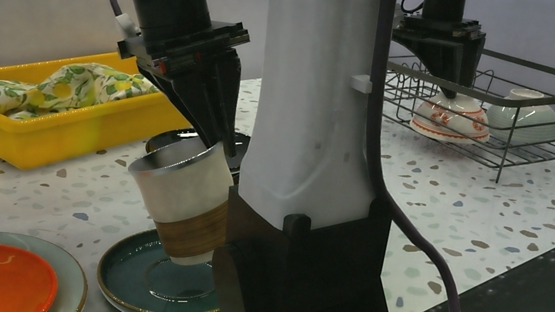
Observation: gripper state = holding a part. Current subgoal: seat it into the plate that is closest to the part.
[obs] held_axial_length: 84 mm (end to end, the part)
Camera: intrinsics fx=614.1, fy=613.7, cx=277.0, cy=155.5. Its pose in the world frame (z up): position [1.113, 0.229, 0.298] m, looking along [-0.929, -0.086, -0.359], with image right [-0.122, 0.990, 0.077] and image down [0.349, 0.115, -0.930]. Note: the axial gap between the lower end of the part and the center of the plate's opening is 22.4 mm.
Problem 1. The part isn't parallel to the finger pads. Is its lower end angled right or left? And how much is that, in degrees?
right, 3°
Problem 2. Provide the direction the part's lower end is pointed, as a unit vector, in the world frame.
[0.04, 0.36, -0.93]
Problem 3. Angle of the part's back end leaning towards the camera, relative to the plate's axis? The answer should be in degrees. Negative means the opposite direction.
-8
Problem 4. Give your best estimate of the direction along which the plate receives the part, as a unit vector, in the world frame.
[0.00, 0.00, -1.00]
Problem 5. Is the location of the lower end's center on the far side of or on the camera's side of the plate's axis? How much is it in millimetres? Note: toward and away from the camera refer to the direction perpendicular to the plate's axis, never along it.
camera's side, 6.7 mm
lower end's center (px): (208, 246)
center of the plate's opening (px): (183, 265)
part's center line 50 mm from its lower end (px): (189, 191)
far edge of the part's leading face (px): (209, 231)
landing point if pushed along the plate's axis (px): (207, 269)
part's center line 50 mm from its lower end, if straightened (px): (210, 191)
